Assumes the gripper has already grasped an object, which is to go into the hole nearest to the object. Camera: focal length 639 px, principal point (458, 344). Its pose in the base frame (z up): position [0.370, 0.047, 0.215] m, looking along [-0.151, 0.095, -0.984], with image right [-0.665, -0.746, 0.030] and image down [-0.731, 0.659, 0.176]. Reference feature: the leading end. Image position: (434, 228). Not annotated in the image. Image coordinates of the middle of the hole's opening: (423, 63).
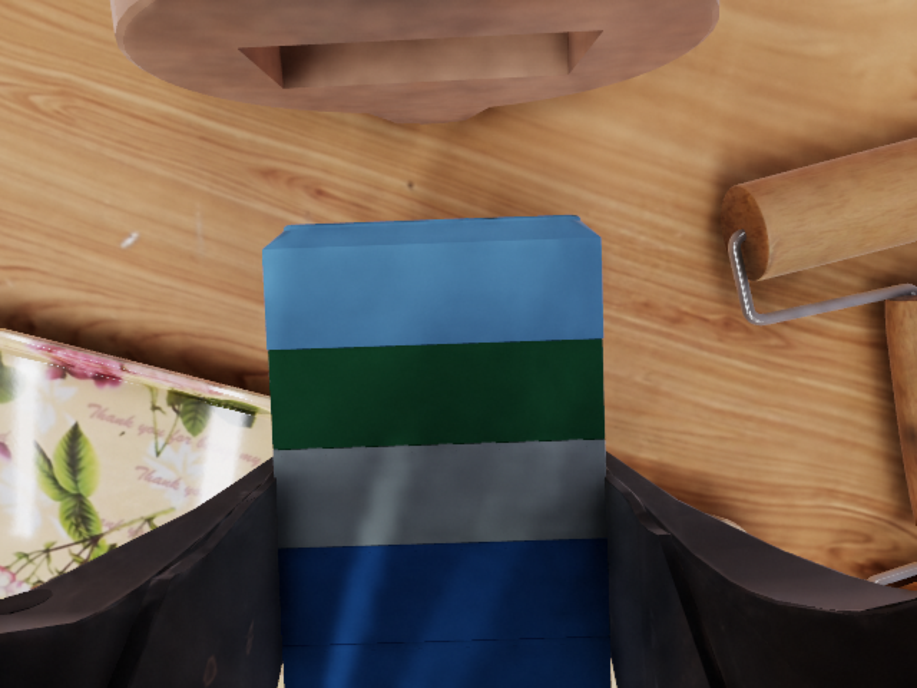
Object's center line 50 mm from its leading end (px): (442, 461)
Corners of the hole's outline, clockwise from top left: (236, 48), (603, 30), (568, 74), (283, 88)
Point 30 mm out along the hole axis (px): (432, 213)
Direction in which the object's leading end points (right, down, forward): [-0.03, -1.00, -0.04]
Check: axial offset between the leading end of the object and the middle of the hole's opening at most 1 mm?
No
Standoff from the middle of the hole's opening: 33 mm
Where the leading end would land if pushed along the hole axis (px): (424, 63)
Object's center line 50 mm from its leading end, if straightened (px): (446, 452)
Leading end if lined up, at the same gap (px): (433, 228)
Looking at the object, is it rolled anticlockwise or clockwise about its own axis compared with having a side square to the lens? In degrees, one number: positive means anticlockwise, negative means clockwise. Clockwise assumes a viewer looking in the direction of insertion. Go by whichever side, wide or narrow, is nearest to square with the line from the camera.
2
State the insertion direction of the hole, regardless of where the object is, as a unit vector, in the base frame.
[0.78, -0.63, 0.00]
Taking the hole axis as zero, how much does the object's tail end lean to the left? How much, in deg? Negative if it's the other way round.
1
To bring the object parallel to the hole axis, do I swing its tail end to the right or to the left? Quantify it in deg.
Right, 1°
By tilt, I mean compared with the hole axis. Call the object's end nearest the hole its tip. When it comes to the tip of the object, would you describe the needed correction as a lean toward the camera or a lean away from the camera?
Toward
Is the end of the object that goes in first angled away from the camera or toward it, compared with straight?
away
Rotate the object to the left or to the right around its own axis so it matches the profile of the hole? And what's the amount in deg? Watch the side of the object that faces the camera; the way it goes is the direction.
Right, 1°
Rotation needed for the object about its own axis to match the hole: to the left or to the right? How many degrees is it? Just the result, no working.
Right, 1°
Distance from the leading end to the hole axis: 0 mm
